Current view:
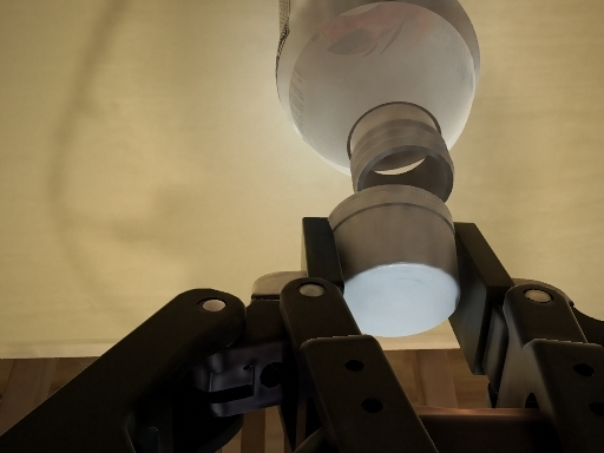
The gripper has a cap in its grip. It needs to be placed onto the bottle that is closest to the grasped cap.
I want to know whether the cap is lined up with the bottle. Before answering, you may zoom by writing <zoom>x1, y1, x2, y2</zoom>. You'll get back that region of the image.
<zoom>280, 120, 510, 350</zoom>
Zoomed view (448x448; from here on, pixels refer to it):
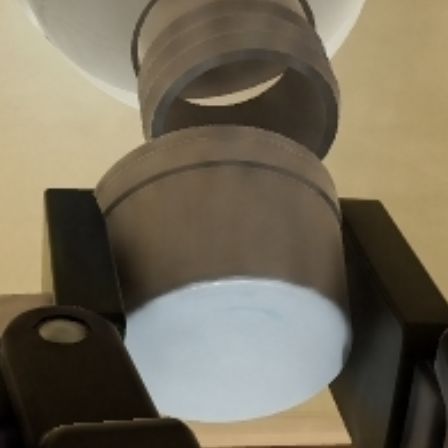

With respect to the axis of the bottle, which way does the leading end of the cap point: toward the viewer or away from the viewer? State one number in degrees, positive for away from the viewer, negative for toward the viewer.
-7.4

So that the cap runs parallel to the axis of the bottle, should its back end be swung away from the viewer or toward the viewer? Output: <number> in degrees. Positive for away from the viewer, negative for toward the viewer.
-7.4

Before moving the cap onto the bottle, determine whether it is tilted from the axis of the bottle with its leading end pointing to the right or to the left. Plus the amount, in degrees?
3.0 deg right

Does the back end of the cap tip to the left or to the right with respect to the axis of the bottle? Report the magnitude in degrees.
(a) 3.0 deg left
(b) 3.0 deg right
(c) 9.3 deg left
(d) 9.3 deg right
a

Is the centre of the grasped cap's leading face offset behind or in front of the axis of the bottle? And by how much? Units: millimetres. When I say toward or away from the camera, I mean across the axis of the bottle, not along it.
6 mm behind

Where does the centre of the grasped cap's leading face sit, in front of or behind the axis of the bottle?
Behind

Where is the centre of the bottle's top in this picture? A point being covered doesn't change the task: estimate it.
(244, 129)

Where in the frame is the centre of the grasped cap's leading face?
(210, 214)

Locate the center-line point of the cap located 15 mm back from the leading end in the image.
(222, 303)

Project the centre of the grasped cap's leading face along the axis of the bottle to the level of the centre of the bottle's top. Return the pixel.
(203, 175)

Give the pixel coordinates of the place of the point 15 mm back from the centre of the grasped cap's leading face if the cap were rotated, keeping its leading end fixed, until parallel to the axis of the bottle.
(226, 291)
